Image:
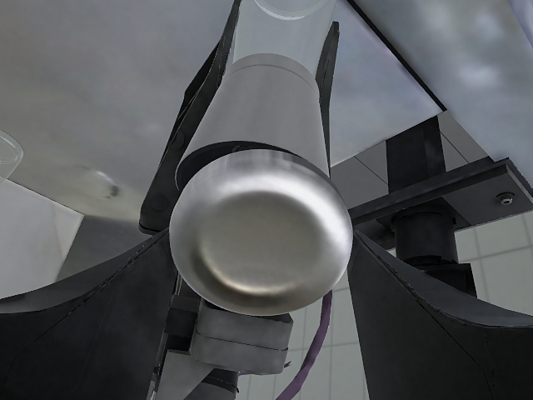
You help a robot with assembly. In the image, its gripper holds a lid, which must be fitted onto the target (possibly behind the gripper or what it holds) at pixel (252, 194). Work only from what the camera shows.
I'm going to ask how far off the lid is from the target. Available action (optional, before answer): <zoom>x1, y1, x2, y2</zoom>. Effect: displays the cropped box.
<zoom>70, 30, 390, 350</zoom>
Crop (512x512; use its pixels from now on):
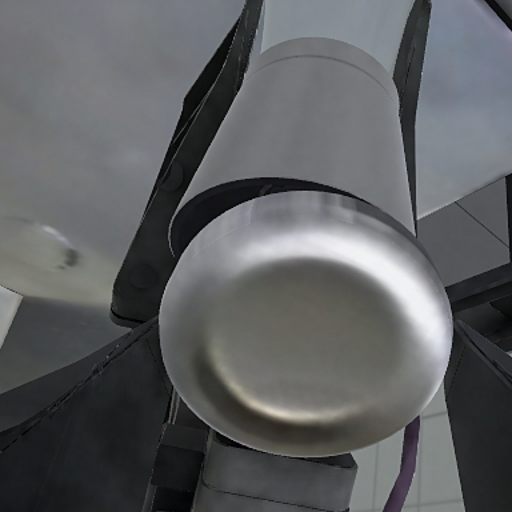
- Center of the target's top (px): [292, 262]
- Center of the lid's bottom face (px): [306, 321]
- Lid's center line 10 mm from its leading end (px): [305, 345]
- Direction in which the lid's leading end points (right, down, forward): [0.02, -0.47, 0.88]
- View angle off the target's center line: 56°
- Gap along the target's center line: 16.1 mm
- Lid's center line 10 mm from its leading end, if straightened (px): [300, 359]
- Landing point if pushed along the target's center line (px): [315, 264]
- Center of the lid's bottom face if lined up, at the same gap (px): [282, 319]
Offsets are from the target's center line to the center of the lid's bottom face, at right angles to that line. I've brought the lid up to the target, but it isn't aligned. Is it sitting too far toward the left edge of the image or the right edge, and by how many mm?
The right edge, 5.5 mm
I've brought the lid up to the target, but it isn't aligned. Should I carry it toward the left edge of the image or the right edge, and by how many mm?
The left edge, 5.5 mm
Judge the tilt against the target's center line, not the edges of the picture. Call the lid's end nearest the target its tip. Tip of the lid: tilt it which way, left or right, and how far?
2° to the right
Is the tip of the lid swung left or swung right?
It's swung left.
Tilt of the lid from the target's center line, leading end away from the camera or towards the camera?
Away
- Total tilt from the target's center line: 28°
